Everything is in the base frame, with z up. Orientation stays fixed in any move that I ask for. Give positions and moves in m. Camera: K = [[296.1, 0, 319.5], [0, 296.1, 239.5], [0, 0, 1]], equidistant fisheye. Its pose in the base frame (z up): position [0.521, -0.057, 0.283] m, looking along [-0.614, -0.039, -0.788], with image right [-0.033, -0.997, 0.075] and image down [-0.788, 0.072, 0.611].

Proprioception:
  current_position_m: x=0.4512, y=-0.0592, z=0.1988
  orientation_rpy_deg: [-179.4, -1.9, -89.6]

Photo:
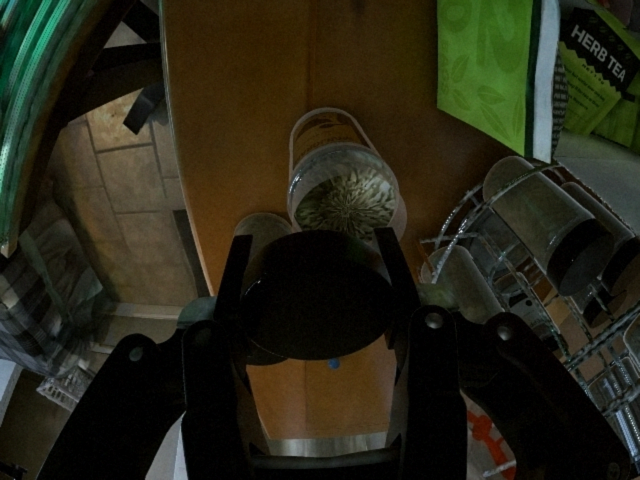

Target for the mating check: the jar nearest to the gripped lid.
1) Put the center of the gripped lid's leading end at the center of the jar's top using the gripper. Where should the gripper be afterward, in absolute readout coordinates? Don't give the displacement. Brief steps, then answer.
Now at x=0.4512, y=-0.0592, z=0.1988
Move by x=0.0087, y=-0.0135, z=-0.0300
x: 0.4512 + 0.0087 = 0.4599
y: -0.0592 - 0.0135 = -0.0727
z: 0.1988 - 0.0300 = 0.1688
Final answer: x=0.4599, y=-0.0727, z=0.1688

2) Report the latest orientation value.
[-179.4, -1.9, -89.6]
